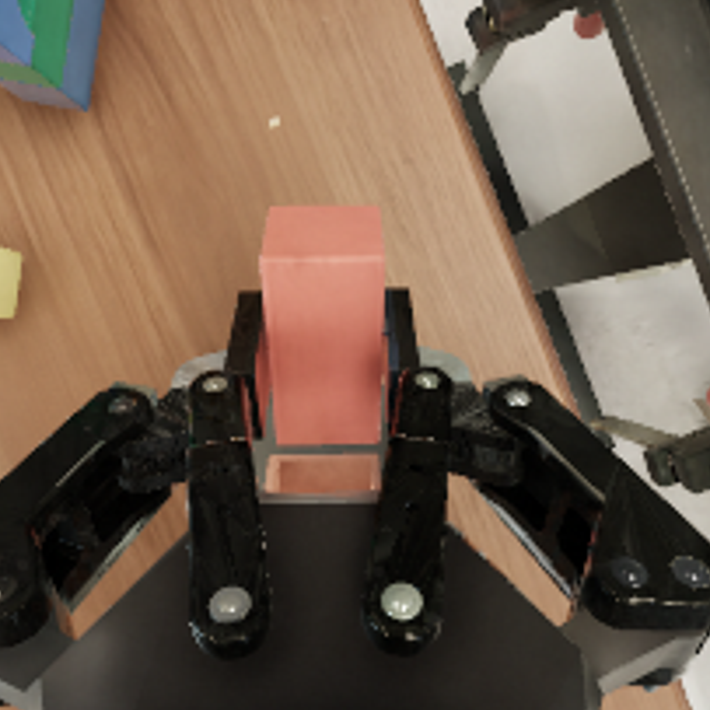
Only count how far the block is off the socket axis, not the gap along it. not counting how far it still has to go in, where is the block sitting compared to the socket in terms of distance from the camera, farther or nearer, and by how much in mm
farther, 10.6 mm

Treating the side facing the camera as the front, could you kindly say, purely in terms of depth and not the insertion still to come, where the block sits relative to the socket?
Behind it

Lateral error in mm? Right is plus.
3.0 mm
